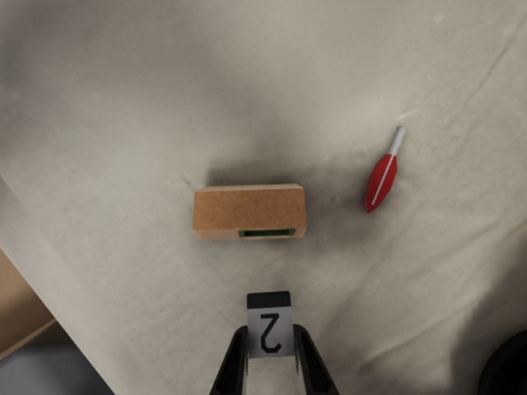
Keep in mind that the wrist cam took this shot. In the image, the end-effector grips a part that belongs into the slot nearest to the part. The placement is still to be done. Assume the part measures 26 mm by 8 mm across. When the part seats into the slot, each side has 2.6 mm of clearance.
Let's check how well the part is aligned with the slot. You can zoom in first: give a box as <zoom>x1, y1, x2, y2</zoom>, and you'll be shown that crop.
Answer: <zoom>220, 190, 400, 370</zoom>
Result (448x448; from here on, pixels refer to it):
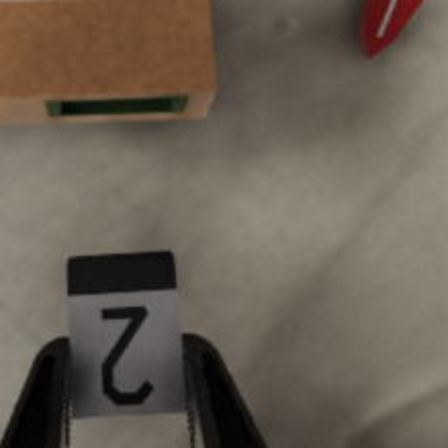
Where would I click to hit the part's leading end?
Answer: (120, 254)
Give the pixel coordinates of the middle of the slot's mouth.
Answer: (116, 106)
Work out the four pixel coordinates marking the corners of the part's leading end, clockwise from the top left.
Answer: (66, 256), (173, 249), (171, 252), (69, 259)
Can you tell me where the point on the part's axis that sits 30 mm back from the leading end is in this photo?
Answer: (128, 390)
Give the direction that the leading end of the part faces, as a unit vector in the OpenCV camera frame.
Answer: [-0.06, -0.92, 0.38]
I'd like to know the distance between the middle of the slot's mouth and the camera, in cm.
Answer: 20.9 cm
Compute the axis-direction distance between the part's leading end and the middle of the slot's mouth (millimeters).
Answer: 39.2 mm
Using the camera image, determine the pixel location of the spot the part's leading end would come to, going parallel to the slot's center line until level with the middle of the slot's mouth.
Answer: (114, 100)
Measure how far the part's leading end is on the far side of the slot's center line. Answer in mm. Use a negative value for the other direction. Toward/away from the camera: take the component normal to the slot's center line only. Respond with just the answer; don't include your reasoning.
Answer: -6.8
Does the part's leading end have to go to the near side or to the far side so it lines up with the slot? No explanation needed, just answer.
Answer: far side
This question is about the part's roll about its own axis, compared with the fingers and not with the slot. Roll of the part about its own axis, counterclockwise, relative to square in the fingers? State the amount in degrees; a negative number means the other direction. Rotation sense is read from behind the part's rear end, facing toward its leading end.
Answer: 1
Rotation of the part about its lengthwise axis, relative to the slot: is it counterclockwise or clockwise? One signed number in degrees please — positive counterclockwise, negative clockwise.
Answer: 1
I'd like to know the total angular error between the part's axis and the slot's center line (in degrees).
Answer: 1°
